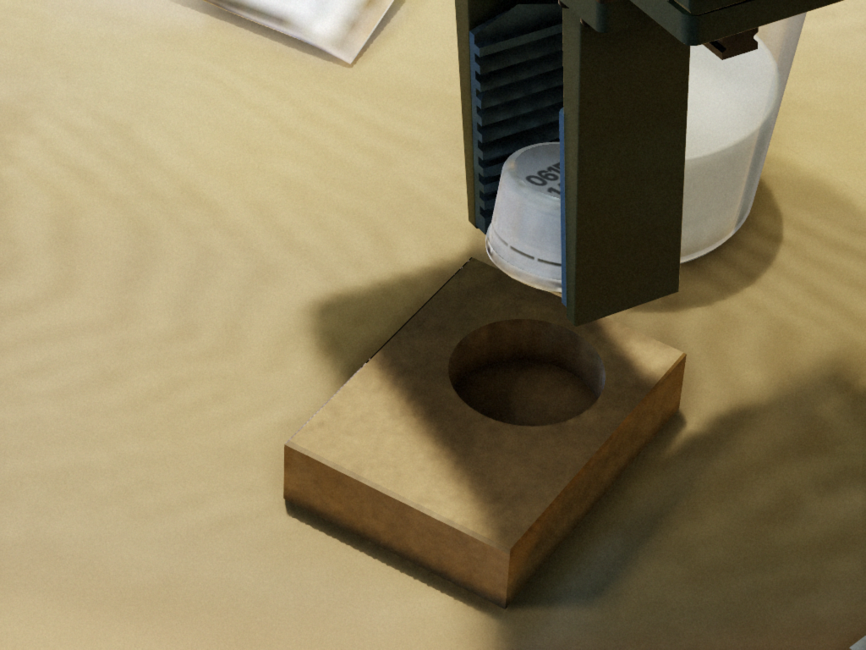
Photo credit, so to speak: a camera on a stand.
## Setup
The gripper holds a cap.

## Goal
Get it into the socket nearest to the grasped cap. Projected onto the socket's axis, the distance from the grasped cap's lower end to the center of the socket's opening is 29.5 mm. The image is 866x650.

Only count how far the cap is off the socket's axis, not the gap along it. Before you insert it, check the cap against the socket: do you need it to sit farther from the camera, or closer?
Closer
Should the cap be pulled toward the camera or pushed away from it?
pulled
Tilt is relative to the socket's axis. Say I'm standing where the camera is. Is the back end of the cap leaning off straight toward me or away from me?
Away
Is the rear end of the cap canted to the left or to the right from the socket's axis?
right
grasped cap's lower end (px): x=562, y=257
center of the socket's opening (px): x=526, y=371
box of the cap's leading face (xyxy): [485, 219, 640, 297]
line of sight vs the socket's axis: 47.3°
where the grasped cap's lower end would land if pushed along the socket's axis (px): x=552, y=364
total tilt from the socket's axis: 12.3°
